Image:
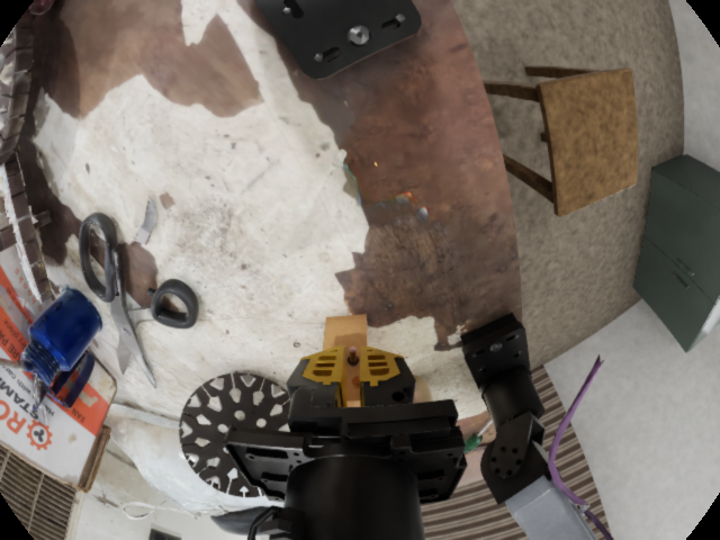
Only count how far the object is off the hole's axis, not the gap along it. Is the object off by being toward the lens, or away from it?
Away from the lens, 2.7 mm.
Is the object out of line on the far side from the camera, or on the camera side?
On the far side from the camera, 2.7 mm.
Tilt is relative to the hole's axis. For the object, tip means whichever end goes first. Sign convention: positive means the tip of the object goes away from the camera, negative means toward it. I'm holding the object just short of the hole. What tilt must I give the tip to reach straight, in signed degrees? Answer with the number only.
-11
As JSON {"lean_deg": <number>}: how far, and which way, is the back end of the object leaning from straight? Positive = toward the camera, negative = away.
{"lean_deg": 11}
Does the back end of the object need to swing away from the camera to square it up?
Yes
